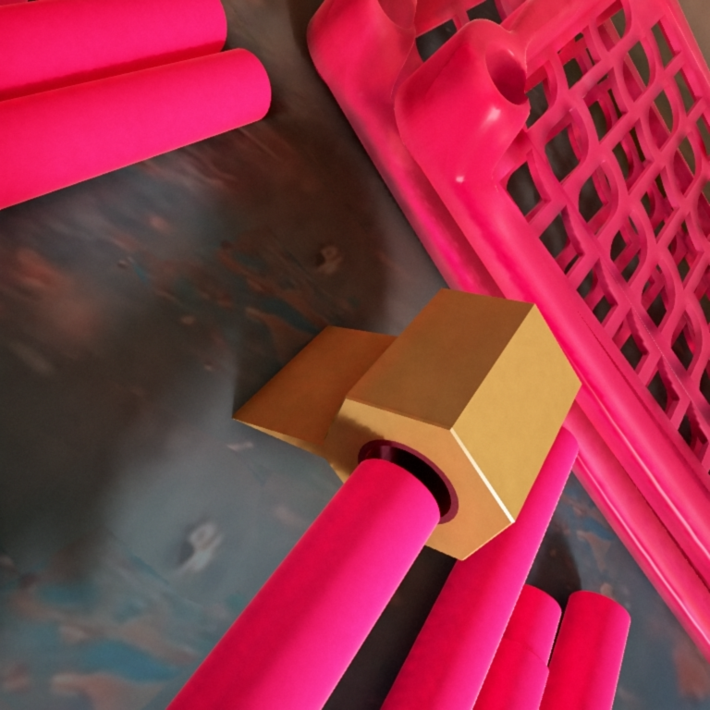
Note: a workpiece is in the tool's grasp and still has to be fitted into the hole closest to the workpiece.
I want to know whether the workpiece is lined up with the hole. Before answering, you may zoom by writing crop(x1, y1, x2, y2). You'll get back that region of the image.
crop(170, 350, 530, 710)
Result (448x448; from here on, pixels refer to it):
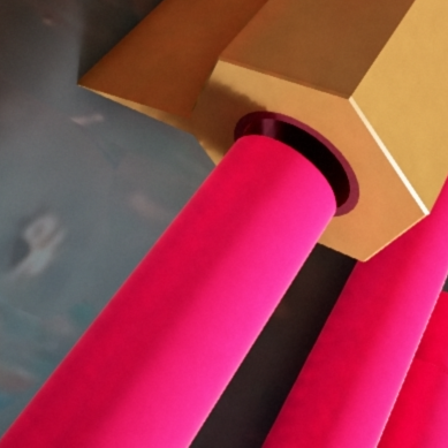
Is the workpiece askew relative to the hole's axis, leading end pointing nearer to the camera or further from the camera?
nearer
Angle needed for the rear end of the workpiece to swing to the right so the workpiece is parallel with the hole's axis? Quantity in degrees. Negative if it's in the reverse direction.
1
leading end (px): (283, 177)
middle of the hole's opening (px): (294, 165)
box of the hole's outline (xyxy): [242, 118, 349, 209]
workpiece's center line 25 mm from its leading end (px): (217, 271)
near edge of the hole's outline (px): (313, 136)
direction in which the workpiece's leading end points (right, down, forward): [0.56, -0.59, 0.58]
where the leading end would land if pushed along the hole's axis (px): (293, 163)
